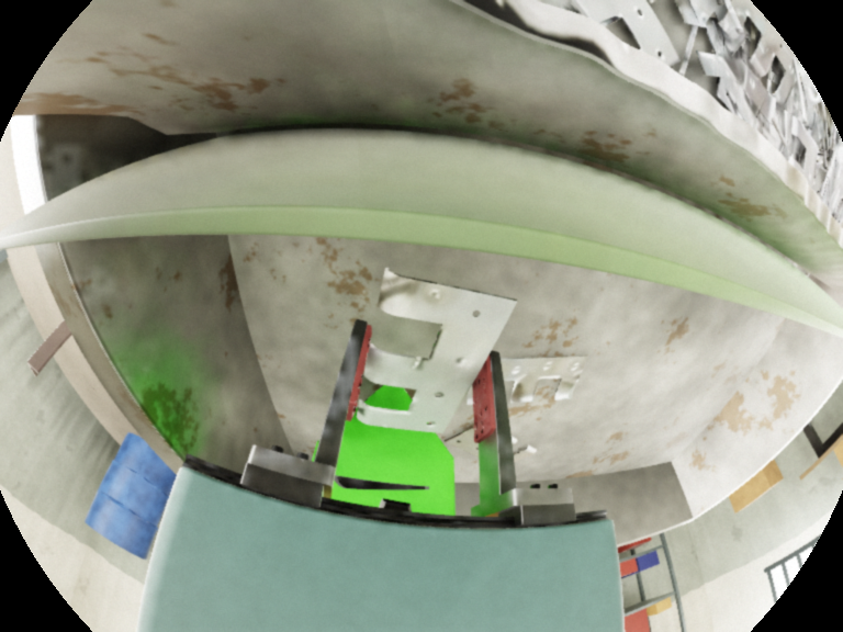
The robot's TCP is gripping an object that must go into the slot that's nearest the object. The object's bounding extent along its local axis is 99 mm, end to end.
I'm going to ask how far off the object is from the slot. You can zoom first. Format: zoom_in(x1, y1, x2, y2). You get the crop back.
zoom_in(230, 170, 610, 550)
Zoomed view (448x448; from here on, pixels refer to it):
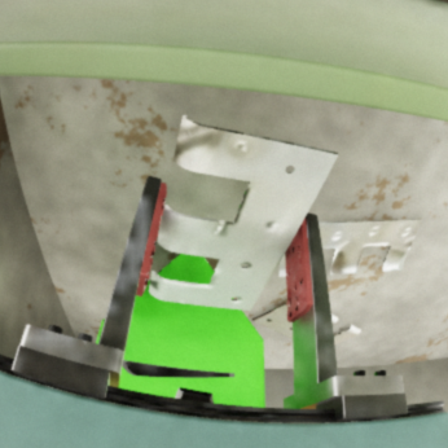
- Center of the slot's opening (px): (176, 374)
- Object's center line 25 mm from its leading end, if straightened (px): (203, 273)
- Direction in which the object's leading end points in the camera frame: [-0.25, 0.76, 0.60]
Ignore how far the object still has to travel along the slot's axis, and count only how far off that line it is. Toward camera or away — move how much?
25.7 mm toward the camera.
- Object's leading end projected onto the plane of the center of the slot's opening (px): (196, 334)
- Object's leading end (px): (200, 304)
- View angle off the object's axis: 32°
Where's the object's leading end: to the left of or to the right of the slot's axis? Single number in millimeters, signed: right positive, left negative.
8.6
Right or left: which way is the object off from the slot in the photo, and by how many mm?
Right, 8.6 mm
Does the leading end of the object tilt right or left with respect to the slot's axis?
Left
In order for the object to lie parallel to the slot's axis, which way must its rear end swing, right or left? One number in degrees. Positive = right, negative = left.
-8
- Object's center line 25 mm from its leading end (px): (211, 275)
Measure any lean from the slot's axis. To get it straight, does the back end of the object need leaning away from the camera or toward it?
Away from the camera
